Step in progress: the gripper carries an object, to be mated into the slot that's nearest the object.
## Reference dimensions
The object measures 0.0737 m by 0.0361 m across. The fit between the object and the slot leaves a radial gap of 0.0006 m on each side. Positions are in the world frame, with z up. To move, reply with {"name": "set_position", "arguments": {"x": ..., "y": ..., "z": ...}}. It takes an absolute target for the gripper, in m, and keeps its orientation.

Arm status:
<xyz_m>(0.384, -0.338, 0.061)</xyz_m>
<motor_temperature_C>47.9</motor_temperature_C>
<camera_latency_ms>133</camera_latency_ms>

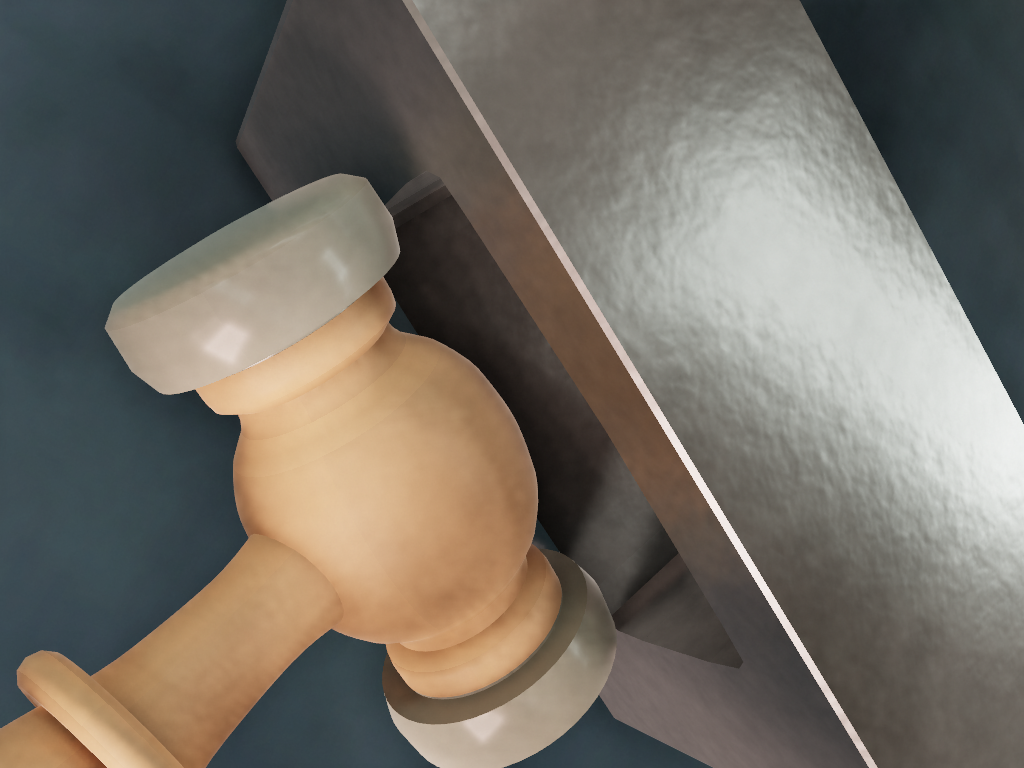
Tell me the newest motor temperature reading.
47.9 C
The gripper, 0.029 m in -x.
{"name": "set_position", "arguments": {"x": 0.355, "y": -0.338, "z": 0.061}}
